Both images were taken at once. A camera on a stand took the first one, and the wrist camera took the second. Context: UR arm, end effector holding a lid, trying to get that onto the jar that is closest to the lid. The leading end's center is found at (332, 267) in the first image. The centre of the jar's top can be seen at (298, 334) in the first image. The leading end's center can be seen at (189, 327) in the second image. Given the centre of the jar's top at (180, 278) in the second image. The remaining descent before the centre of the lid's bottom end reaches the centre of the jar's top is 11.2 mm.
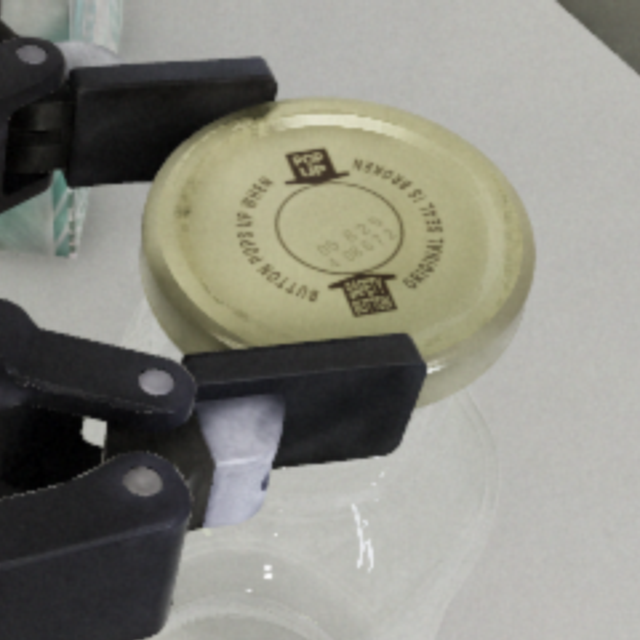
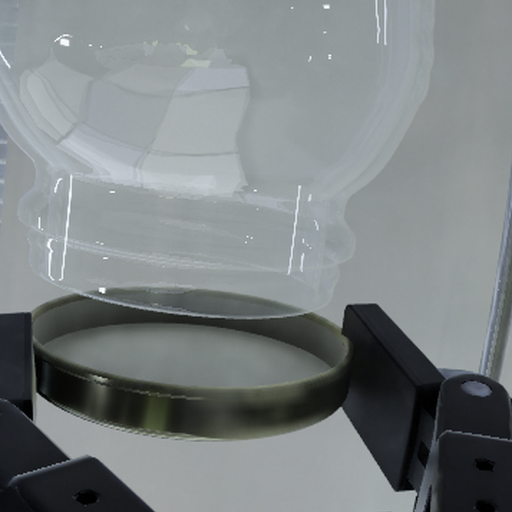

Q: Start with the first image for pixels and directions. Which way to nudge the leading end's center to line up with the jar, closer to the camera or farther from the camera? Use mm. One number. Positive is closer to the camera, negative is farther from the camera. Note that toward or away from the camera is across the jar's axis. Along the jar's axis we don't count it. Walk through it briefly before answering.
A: The first image: leading end at (332, 267), jar at (298, 334)
The second image: leading end at (189, 327), jar at (180, 278)
Let g be the gap along the axis, d the offset away from the first image's camera, and s the offset to the right in the first image
s ≈ 3.8 mm
In the first image it looks 12.2 mm out along the axis: 0.62 g + 0.78 d - 0.01 s = 12.2
In the second image it looks 9.5 mm out along the axis: 0.98 g - 0.12 d - 0.16 s = 9.5
Solving: g = 11.2 mm, d = 6.8 mm
Final answer: 6.8
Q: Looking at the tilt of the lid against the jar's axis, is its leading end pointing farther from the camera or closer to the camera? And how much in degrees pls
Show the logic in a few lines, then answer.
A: Leading end at (332, 267)
10 mm back along its center line: (339, 225)
If it were straight, that would be at (339, 228)
The difference has a component of 2.6 px farther from the camera
At about 4.51 px/mm, that's 2.6 / 4.51 = 0.6 mm
Its tail end leans asin(0.6 / 10) = 3° that way, so its leading end points closer to the camera
Final answer: closer, 3 deg
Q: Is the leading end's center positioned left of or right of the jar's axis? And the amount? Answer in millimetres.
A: right, 3.8 mm
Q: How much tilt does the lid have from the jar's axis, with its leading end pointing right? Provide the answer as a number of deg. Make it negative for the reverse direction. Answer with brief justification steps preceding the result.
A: Leading end at (332, 267)
10 mm back along its center line: (339, 225)
If it were straight, that would be at (339, 228)
The difference has a component of 0.0 px left
At about 6.0 px/mm, that's 0.0 / 6.0 = 0.0 mm
Its tail end leans asin(0.0 / 10) = 0° that way
Final answer: 0
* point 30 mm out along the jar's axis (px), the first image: (317, 218)
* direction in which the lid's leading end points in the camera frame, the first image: [-0.03, 0.56, 0.83]
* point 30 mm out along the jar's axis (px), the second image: (161, 426)
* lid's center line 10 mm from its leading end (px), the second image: (185, 374)
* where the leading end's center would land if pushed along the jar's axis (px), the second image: (196, 272)
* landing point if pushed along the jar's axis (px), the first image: (325, 308)
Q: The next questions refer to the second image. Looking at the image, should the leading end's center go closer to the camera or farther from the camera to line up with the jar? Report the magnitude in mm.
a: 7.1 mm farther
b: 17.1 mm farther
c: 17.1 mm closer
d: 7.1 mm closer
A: d
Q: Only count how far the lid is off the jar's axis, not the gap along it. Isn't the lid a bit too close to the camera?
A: No
